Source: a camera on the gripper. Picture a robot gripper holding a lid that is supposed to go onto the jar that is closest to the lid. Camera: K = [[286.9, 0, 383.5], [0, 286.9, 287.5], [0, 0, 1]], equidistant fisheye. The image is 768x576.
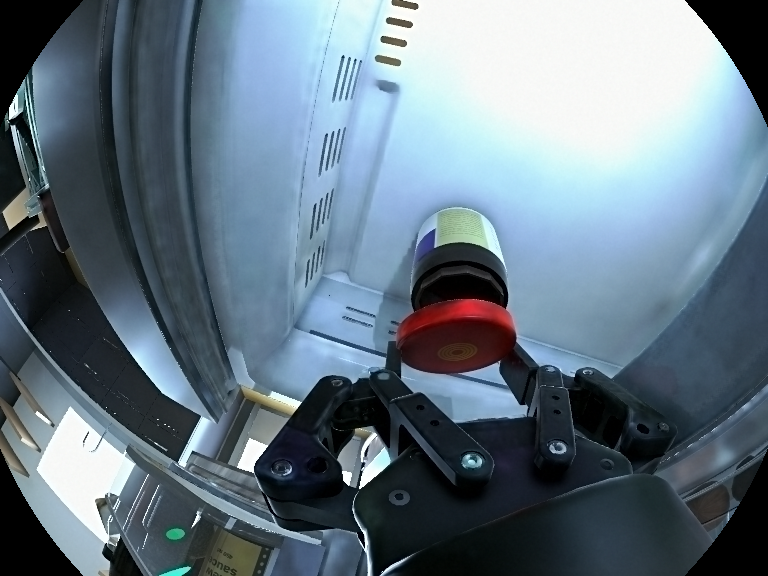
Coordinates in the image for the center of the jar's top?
(460, 310)
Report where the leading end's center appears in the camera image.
(455, 334)
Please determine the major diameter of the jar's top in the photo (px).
89 px
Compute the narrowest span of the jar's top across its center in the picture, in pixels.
66 px
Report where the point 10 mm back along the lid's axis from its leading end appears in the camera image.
(457, 350)
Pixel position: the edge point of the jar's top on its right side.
(504, 309)
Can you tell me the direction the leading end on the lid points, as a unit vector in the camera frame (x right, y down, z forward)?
[0.04, -0.78, 0.63]
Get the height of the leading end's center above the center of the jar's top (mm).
27.6 mm
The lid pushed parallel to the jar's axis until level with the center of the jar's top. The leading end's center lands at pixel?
(455, 300)
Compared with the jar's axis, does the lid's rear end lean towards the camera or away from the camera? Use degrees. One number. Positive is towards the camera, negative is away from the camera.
-13
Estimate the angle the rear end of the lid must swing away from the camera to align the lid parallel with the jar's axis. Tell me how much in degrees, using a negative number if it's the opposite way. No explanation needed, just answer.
-13
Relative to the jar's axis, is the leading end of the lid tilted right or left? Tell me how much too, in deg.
Left, 6°
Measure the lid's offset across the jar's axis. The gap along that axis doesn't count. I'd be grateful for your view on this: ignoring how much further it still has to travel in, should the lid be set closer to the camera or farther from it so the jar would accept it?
farther
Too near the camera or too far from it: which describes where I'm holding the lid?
Too near the camera.
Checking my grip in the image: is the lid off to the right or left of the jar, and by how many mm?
Left, 2.6 mm
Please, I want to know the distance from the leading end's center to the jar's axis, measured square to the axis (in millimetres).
8.5 mm
